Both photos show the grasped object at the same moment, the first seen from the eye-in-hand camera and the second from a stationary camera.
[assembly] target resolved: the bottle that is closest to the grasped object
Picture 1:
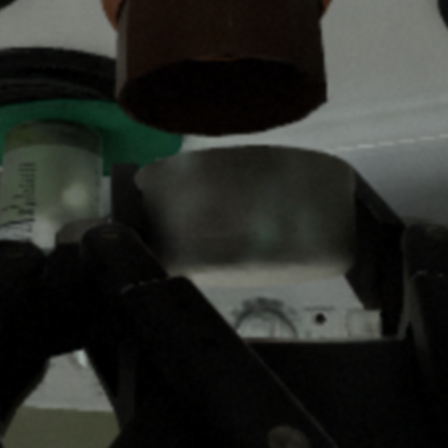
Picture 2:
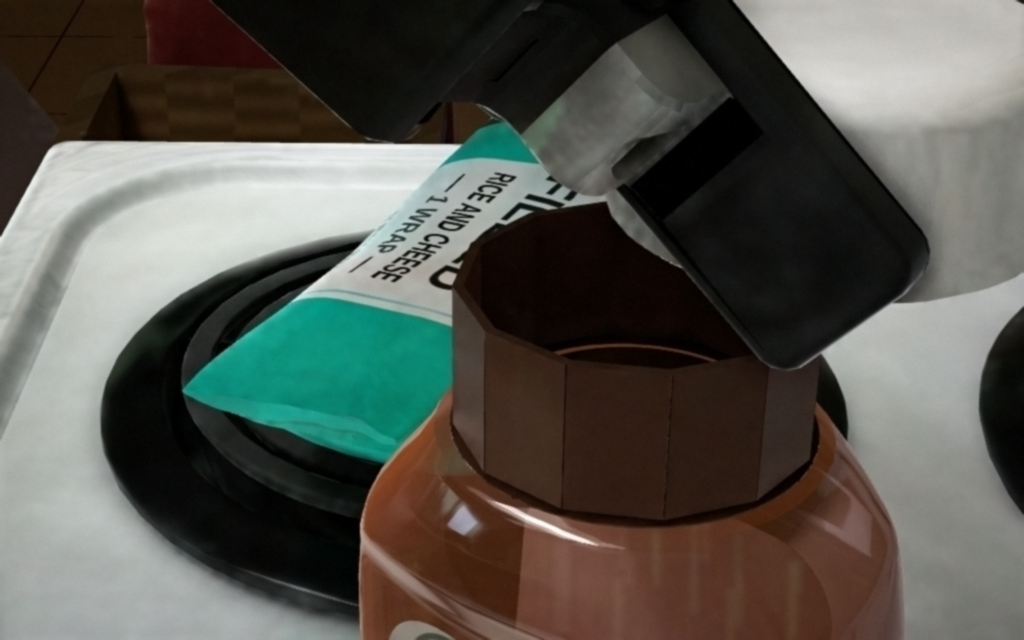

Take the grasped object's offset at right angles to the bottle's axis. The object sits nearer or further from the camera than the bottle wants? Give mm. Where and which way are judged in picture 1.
Further, 21.7 mm.

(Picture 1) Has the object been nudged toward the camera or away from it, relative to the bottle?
Away from it

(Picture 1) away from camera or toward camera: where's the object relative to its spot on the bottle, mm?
away from camera, 21.7 mm

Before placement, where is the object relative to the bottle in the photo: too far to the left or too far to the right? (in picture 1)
It's too far to the right.

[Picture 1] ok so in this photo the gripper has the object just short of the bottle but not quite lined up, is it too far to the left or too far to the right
too far to the right

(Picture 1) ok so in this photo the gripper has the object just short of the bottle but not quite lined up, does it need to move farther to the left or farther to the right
farther to the left
